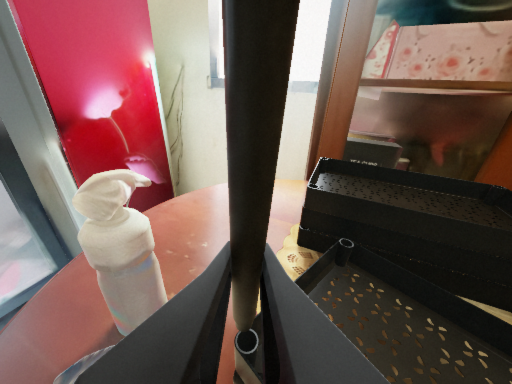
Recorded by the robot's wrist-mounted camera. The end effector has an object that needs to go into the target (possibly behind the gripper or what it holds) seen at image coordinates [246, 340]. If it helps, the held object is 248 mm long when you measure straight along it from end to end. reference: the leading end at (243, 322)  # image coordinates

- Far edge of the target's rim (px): (247, 330)
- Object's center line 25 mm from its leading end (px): (244, 308)
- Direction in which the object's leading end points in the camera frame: [-0.06, 0.78, 0.62]
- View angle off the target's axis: 27.1 deg
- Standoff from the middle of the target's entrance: 6.3 mm
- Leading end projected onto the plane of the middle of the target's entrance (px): (243, 326)
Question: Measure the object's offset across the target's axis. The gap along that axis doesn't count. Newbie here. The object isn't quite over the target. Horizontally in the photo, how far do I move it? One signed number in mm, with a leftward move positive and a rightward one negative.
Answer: -3.3 mm
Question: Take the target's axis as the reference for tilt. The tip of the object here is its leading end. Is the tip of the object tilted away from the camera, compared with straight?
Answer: Yes
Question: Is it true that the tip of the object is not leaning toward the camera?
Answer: Yes
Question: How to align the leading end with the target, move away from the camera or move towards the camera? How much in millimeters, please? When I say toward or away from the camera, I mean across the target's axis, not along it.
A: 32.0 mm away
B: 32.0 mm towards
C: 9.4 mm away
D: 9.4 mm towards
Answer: D
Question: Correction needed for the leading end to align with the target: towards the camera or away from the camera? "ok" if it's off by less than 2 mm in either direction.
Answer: Towards
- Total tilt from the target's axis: 11.8 deg
